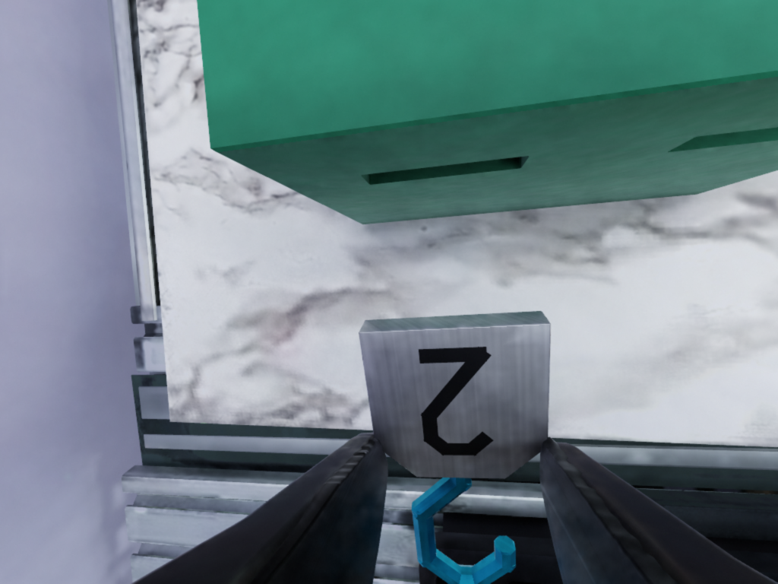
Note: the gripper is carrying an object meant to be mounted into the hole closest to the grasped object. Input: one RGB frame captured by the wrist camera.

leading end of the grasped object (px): [450, 321]
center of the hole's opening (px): [442, 171]
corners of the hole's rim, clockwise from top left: [360, 175], [529, 155], [520, 168], [369, 184]
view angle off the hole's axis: 76°
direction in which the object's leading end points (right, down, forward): [-0.11, -0.95, -0.30]
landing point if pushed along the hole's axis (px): [439, 139]
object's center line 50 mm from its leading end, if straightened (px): [464, 577]

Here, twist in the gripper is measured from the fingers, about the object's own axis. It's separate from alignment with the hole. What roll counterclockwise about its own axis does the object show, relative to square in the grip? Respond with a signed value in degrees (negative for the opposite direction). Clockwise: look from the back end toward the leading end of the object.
-2

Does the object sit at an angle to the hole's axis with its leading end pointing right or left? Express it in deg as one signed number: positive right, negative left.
0

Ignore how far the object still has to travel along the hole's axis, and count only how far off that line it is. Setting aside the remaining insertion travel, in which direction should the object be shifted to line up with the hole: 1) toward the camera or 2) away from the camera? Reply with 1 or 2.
2

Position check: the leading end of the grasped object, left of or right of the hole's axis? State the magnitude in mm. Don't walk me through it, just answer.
0 mm

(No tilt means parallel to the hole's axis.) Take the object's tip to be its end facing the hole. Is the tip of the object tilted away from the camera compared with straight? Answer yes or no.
no

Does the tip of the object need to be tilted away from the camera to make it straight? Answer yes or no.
yes
